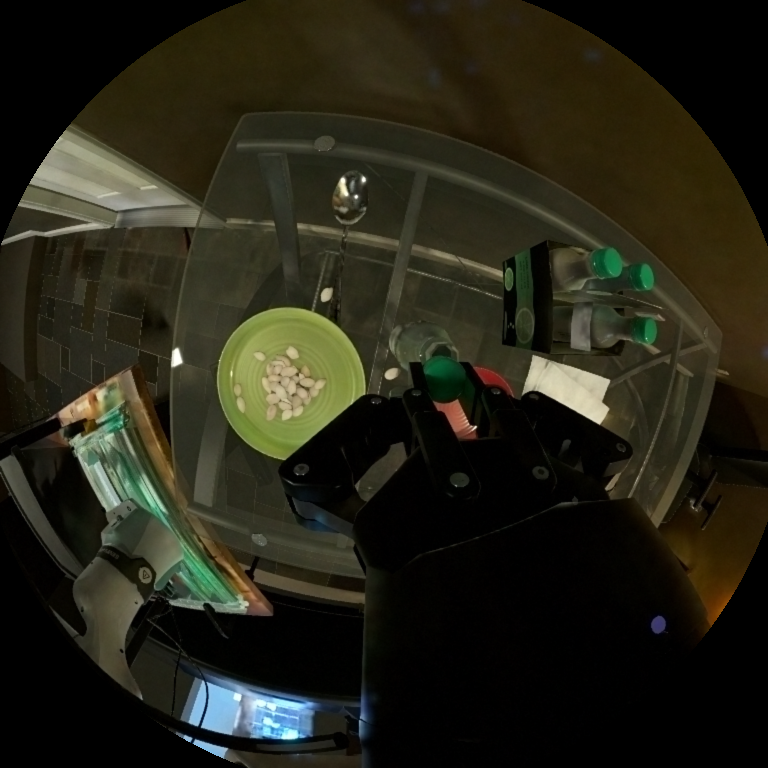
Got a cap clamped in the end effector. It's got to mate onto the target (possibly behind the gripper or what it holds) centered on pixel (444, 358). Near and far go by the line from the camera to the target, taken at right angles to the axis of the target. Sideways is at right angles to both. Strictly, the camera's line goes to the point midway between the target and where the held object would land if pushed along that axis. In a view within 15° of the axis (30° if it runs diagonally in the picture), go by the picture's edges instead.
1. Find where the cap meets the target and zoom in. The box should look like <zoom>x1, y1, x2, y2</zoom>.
<zoom>400, 310, 500, 410</zoom>
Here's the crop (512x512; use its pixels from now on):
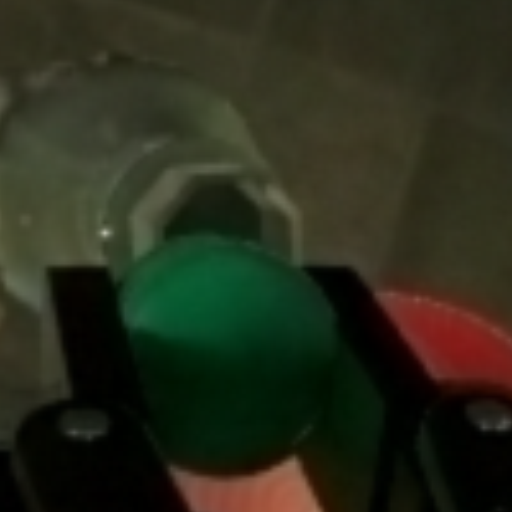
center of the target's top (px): (228, 249)
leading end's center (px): (204, 341)
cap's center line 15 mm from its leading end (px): (229, 364)
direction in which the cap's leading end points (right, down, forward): [0.01, -0.18, 0.98]
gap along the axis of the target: 10.0 mm
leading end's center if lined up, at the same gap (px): (251, 260)
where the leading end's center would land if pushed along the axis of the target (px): (184, 326)
